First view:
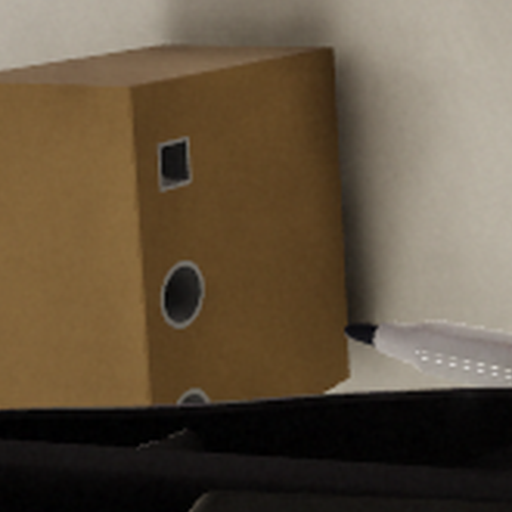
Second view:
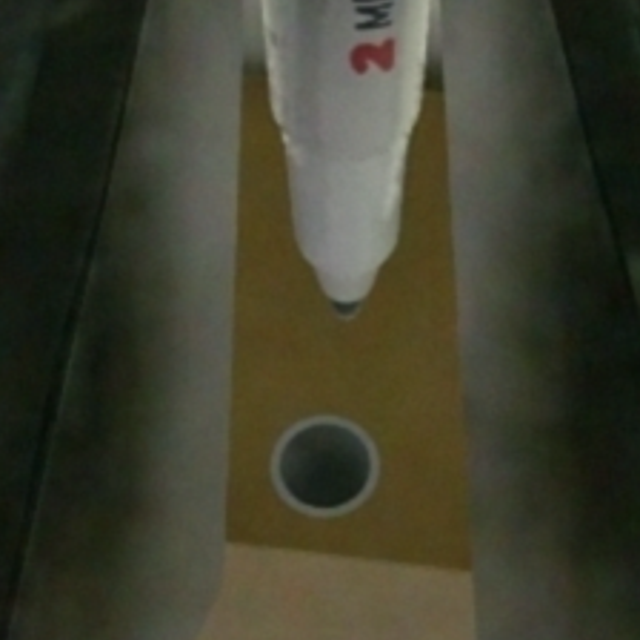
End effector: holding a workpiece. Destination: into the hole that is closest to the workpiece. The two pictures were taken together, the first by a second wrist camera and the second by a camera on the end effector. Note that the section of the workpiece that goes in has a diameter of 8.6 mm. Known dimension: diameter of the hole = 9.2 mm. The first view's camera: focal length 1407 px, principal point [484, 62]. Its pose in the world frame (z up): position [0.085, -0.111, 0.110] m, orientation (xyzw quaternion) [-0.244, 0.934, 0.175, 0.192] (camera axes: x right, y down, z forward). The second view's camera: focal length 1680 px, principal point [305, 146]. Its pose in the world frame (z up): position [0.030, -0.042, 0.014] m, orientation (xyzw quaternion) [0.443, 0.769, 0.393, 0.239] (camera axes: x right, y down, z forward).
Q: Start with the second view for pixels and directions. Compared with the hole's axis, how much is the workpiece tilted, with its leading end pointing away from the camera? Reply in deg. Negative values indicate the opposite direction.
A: +6
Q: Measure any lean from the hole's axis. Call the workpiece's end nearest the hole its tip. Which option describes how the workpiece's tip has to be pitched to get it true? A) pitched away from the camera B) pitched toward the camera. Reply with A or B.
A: B
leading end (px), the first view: [345, 329]
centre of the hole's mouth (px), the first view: [182, 294]
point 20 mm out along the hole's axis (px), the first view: [284, 306]
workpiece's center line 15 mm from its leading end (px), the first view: [425, 345]
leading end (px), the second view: [346, 311]
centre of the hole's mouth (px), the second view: [325, 465]
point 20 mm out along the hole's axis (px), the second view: [319, 372]
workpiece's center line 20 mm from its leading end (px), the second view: [346, 206]
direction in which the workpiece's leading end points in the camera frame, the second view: [0.02, 0.48, 0.87]
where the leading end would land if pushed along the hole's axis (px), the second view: [351, 464]
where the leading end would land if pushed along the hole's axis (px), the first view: [185, 309]
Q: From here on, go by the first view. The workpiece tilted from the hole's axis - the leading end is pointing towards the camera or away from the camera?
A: away
